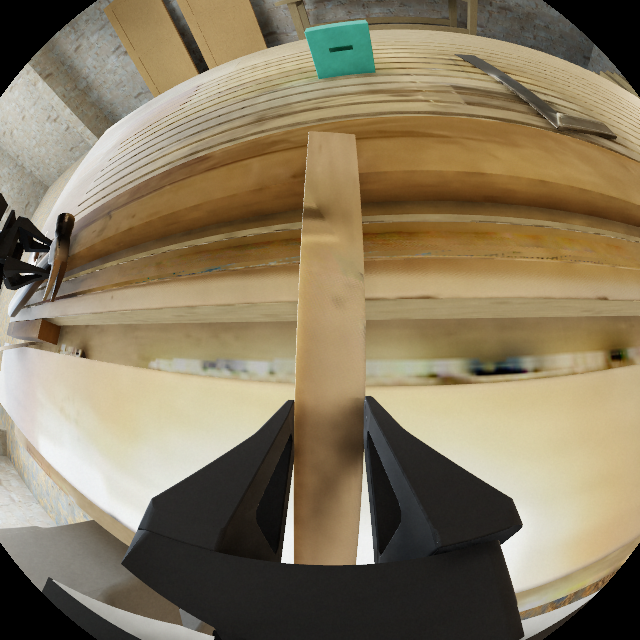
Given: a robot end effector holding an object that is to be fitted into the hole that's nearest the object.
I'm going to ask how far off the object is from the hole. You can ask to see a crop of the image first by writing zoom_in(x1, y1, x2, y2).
zoom_in(200, 0, 530, 330)
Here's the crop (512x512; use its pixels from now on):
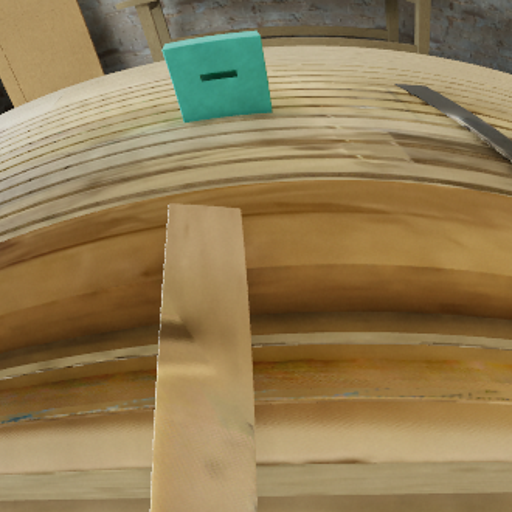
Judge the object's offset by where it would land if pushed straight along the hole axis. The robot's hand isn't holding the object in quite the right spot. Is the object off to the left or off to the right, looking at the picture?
It's off to the left.
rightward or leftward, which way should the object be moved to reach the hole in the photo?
rightward
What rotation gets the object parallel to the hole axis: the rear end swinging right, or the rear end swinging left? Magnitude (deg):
Left, 0.7 degrees
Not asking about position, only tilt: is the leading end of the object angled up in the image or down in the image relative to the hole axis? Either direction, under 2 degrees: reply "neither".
Up
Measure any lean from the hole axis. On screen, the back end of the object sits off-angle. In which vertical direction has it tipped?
Down
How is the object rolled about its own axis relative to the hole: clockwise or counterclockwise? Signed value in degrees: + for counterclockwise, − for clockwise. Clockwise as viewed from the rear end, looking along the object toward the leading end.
-14.8
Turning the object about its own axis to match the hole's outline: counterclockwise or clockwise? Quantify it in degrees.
Counterclockwise, 14.8 degrees
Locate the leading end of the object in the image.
(204, 209)
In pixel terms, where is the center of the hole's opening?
(218, 75)
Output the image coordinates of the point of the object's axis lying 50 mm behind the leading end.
(204, 294)
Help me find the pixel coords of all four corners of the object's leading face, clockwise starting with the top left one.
(168, 203), (240, 207), (239, 217), (168, 213)
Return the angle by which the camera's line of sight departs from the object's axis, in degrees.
38.0 degrees
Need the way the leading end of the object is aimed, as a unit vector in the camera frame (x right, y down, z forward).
[0.02, -0.98, 0.22]
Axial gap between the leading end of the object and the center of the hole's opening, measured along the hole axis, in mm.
Can't tell exactly from nearly end-on: probably 229 to 272 mm. A side view would settle it.
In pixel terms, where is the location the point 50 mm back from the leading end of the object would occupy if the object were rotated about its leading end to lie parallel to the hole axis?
(203, 285)
